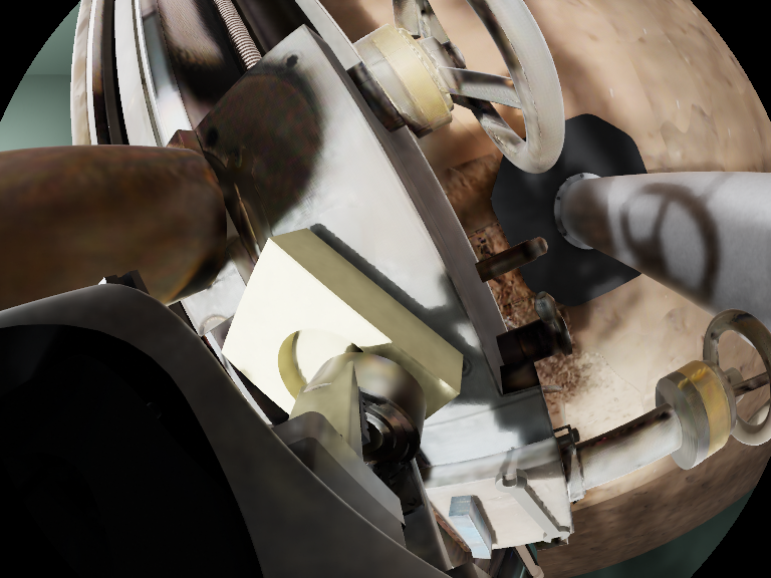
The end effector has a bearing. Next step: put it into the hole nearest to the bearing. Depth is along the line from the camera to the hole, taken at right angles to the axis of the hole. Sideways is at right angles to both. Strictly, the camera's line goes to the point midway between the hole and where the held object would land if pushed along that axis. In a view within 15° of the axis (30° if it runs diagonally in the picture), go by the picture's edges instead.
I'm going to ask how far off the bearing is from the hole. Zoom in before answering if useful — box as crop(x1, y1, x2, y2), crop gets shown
crop(170, 210, 510, 550)
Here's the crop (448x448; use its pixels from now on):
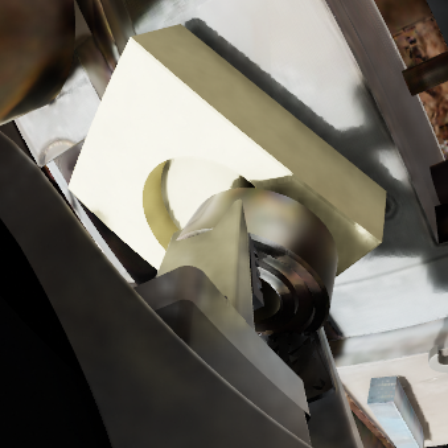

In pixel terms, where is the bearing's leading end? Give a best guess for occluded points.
(261, 250)

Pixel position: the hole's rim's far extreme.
(184, 266)

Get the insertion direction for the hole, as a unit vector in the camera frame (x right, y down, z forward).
[0.27, -0.31, 0.91]

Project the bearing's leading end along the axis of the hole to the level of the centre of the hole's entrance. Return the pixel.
(264, 244)

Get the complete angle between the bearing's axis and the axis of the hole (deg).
4 degrees
